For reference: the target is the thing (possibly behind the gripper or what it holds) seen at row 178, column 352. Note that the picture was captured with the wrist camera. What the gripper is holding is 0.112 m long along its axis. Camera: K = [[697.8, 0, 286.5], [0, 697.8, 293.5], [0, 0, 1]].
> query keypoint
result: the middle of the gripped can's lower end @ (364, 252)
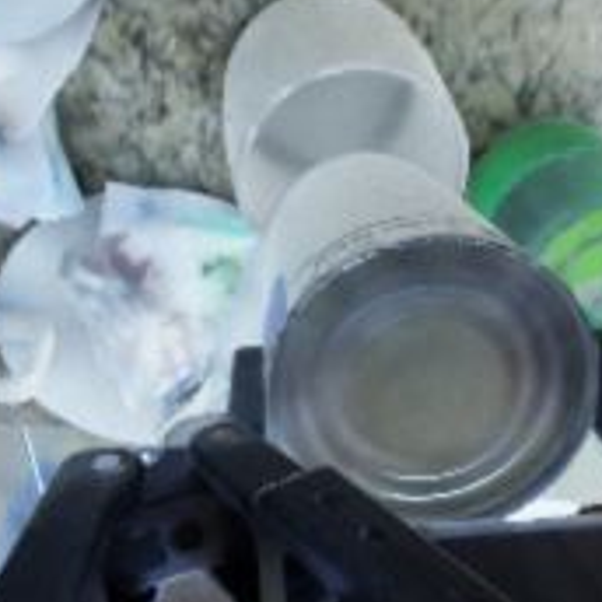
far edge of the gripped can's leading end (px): (393, 339)
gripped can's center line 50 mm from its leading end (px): (385, 300)
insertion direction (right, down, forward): [-0.07, -0.58, 0.81]
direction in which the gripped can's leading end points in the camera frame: [-0.03, -0.35, 0.94]

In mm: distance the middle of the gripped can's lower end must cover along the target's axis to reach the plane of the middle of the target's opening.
Unclear at this size: probably 0 to 25 mm. A closer look would help.
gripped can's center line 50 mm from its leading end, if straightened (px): (390, 338)
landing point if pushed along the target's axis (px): (356, 226)

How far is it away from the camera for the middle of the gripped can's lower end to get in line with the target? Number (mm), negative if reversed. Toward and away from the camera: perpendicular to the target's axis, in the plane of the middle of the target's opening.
-20.4

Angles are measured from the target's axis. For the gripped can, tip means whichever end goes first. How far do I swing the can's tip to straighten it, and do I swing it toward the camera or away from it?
15°, toward the camera

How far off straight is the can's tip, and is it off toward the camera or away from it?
15°, away from the camera
